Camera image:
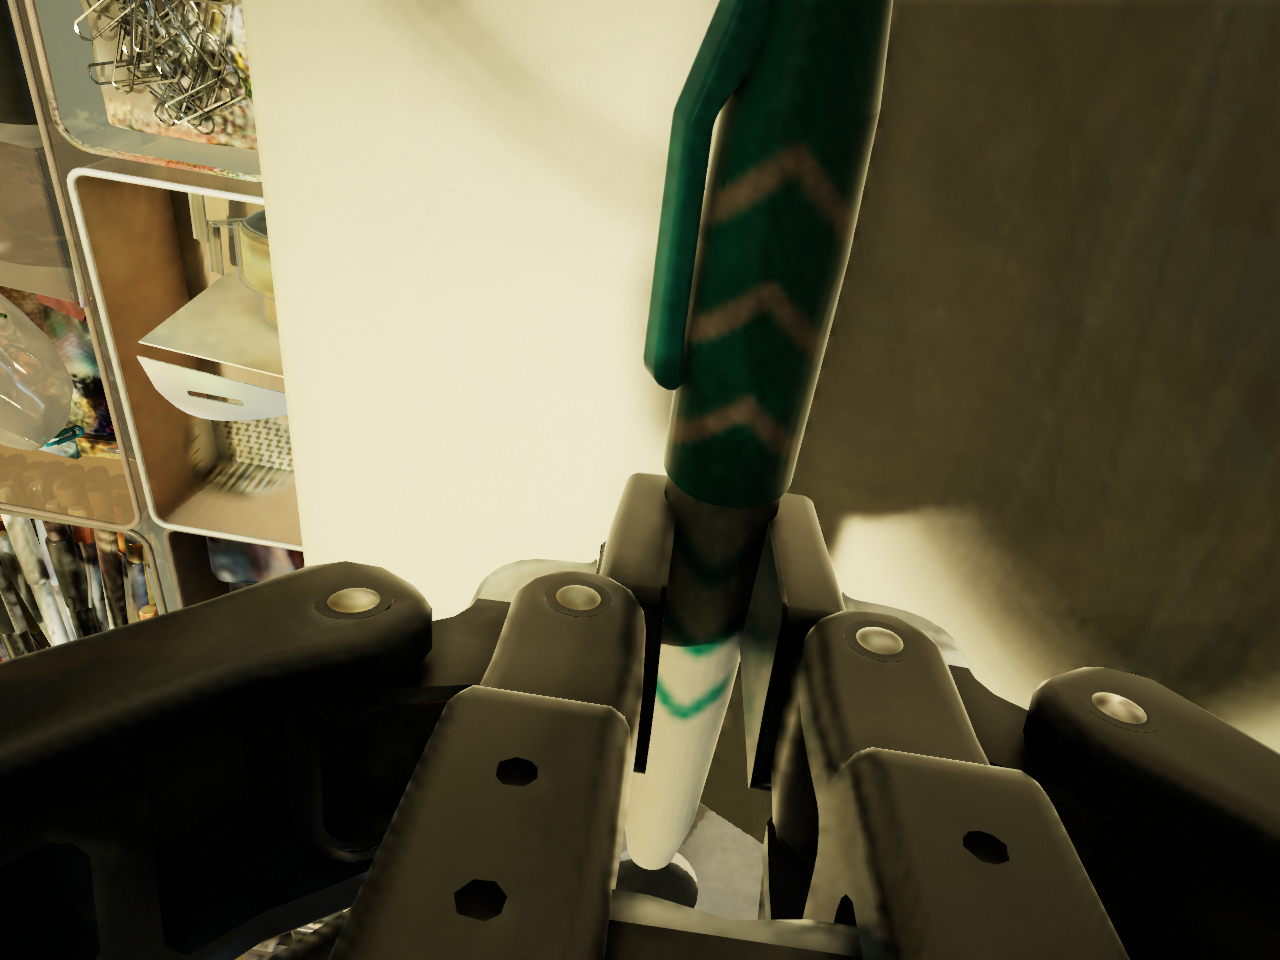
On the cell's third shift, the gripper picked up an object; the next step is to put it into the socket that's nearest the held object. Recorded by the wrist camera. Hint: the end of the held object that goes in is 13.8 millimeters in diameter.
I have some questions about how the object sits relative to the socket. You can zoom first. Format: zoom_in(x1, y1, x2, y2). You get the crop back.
zoom_in(460, 630, 790, 960)
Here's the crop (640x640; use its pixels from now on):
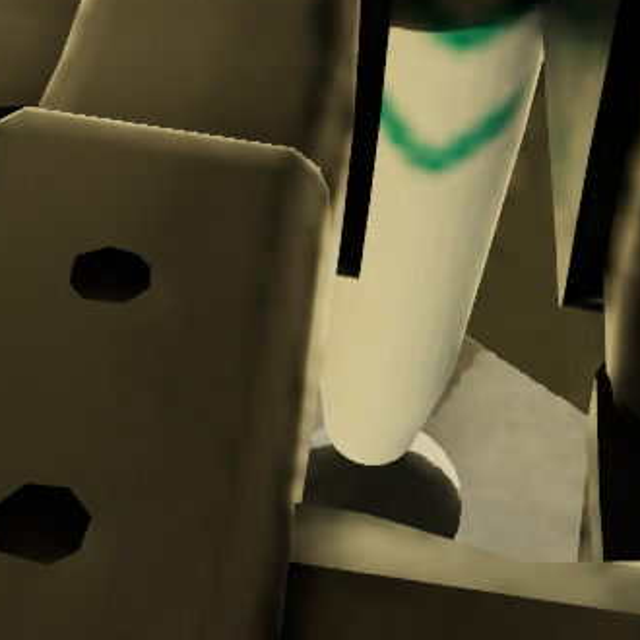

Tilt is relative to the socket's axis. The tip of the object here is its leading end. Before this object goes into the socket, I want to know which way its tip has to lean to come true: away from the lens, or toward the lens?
Toward the lens

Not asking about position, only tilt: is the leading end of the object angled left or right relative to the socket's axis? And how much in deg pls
12° left

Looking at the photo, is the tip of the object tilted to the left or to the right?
To the left.

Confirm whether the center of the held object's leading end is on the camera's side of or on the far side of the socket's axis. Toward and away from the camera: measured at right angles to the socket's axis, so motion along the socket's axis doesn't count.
Far side

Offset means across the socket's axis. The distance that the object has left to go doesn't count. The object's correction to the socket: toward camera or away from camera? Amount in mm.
Toward camera, 6.3 mm.

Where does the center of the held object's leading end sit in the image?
(370,423)

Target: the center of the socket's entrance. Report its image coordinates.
(362,505)

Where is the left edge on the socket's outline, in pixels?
(265,526)

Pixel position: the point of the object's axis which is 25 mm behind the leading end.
(403,256)

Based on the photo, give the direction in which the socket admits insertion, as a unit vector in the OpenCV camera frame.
[0.12, 0.83, 0.55]

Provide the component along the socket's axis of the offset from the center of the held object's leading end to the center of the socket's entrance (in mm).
2.3

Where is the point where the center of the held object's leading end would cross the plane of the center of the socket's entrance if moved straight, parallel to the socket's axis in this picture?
(373,438)

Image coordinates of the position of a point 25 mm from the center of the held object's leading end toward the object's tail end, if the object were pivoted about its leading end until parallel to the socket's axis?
(337,243)
